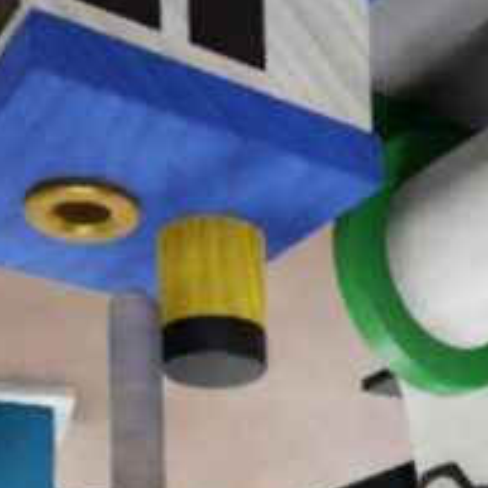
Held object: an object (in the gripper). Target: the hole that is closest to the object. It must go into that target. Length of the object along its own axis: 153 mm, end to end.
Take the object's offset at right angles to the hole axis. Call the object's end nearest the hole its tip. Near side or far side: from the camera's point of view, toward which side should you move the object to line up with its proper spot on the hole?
Near side

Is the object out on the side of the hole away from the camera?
Yes

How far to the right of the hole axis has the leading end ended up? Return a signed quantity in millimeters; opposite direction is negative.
7

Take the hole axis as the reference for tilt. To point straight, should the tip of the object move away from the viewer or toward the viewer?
toward

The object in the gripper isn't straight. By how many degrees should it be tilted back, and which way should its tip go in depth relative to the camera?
10°, tip toward the camera

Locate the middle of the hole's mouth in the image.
(82, 218)

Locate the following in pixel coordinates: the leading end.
(133, 295)

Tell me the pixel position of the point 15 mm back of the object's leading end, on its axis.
(136, 387)

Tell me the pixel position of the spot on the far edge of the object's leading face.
(133, 308)

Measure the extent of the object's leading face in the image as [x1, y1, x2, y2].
[108, 281, 158, 308]

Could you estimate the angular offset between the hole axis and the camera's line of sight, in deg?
65°

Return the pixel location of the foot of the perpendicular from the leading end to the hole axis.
(84, 284)

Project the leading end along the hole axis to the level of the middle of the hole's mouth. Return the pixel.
(132, 231)

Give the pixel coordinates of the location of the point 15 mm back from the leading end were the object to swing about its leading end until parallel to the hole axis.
(136, 394)
